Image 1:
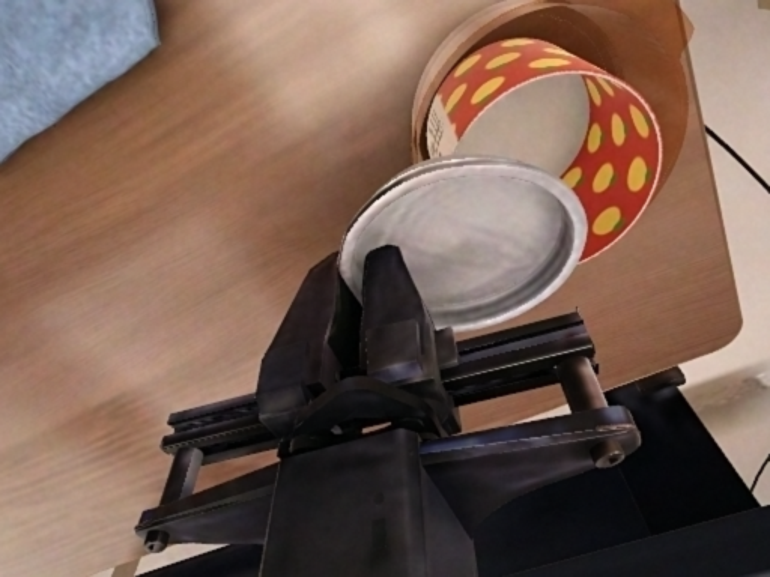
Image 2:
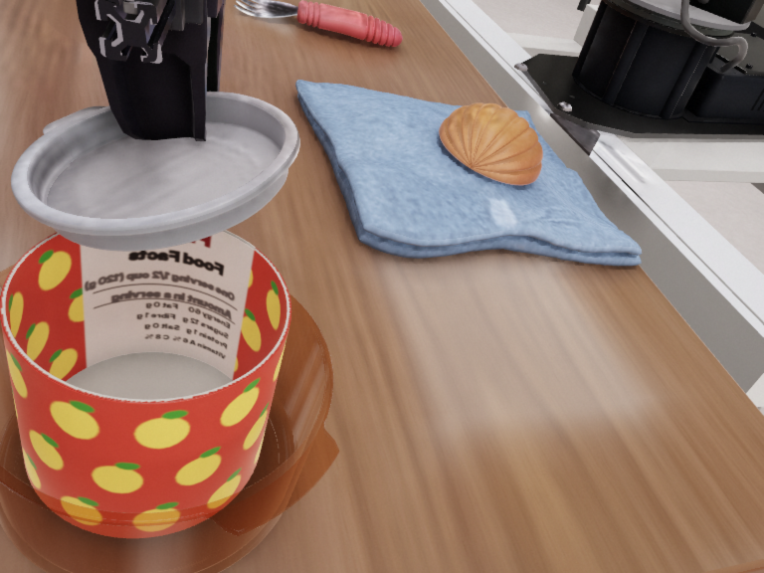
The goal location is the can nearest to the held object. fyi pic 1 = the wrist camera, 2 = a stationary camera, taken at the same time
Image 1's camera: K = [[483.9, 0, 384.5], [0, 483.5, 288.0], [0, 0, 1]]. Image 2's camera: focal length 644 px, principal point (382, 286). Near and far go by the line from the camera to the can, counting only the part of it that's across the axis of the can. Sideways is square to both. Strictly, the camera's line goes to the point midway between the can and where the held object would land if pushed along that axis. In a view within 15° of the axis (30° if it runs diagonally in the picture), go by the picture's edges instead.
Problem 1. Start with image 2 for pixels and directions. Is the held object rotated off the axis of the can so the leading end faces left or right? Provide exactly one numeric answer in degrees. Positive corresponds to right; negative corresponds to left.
17
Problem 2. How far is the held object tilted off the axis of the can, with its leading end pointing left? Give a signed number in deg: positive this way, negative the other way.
-17
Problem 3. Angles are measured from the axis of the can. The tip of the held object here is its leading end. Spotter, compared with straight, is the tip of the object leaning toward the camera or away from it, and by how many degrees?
Toward the camera, 4°
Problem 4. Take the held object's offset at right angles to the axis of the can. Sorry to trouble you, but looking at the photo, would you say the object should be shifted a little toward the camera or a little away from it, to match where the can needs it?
toward
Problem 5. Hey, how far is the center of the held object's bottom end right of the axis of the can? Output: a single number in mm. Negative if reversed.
1.9
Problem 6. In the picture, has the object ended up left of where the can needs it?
No
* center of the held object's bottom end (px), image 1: (455, 239)
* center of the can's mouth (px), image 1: (550, 185)
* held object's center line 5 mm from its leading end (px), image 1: (458, 252)
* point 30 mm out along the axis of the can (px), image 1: (588, 235)
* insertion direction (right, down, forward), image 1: [-0.02, -0.57, 0.82]
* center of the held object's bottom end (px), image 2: (170, 181)
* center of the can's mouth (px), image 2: (156, 294)
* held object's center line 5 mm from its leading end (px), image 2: (165, 163)
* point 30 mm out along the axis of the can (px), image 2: (161, 184)
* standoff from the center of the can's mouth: 10.9 mm
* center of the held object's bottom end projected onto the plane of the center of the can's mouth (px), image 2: (168, 216)
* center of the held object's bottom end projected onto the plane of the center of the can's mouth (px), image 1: (450, 221)
